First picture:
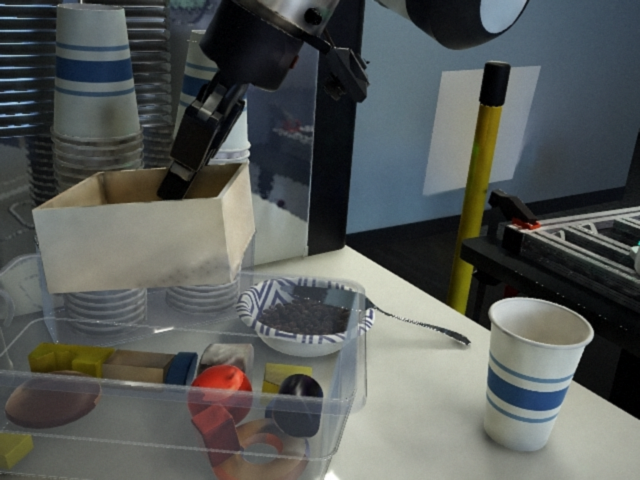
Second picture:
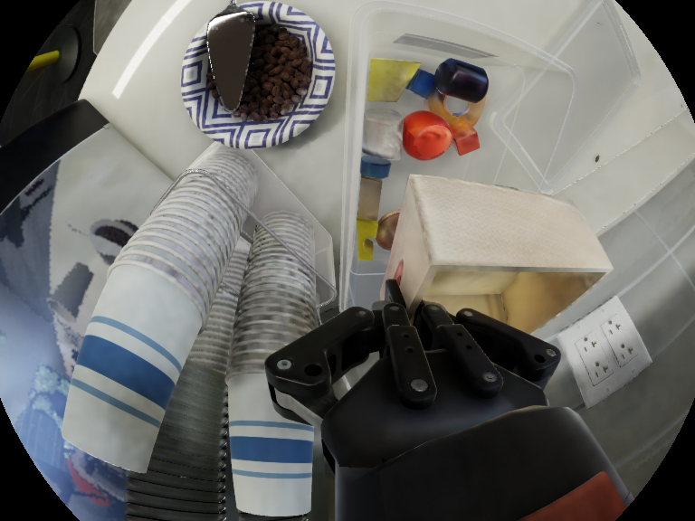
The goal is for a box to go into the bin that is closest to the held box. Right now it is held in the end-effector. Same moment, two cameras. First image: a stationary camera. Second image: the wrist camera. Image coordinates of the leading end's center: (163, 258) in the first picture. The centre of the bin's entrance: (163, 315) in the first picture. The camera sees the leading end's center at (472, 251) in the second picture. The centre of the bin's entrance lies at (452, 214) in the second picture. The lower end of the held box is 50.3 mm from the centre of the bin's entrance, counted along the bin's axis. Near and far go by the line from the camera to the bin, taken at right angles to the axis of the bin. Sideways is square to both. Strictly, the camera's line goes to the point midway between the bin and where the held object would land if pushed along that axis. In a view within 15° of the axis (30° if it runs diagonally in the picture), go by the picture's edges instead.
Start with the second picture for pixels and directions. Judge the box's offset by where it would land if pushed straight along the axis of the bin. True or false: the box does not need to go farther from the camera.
False
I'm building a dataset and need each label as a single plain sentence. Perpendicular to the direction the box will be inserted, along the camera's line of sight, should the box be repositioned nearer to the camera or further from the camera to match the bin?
It should be repositioned further from the camera.
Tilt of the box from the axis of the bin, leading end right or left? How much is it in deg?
9 degrees right
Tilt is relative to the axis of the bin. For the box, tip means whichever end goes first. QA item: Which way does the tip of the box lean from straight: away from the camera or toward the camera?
The tip leans 3° toward the camera.
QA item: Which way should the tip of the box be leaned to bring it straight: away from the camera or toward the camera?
The tip should be leaned 3° away from the camera.
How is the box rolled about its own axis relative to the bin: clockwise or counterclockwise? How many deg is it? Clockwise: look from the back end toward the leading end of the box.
1 degree counterclockwise
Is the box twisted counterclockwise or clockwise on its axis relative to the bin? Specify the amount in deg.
1 degree counterclockwise
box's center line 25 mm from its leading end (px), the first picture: (158, 228)
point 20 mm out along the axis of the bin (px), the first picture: (162, 293)
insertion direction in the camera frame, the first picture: [-0.07, 0.92, 0.38]
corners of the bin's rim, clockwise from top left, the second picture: (365, 8), (576, 78), (473, 305), (345, 315)
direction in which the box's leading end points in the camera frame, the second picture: [0.01, -0.81, 0.59]
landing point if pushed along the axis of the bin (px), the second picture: (450, 214)
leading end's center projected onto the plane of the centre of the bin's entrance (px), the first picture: (164, 314)
